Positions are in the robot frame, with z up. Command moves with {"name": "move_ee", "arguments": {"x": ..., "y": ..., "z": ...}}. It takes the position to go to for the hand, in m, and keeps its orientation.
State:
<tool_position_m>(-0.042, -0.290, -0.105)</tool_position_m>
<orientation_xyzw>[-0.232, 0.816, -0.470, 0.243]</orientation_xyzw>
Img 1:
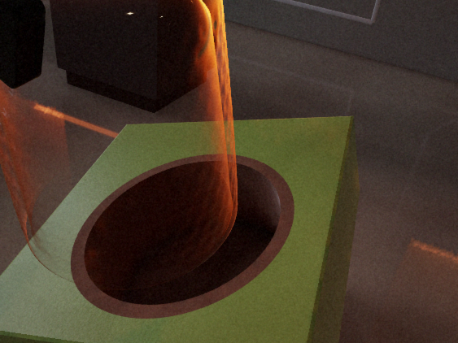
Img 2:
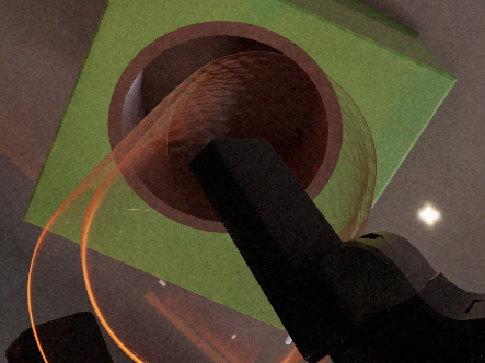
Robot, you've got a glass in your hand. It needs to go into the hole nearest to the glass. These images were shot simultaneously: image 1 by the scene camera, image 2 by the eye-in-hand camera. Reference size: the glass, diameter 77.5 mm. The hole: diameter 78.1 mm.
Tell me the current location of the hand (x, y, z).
(-0.042, -0.290, -0.105)

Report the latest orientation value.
[-0.232, 0.816, -0.470, 0.243]
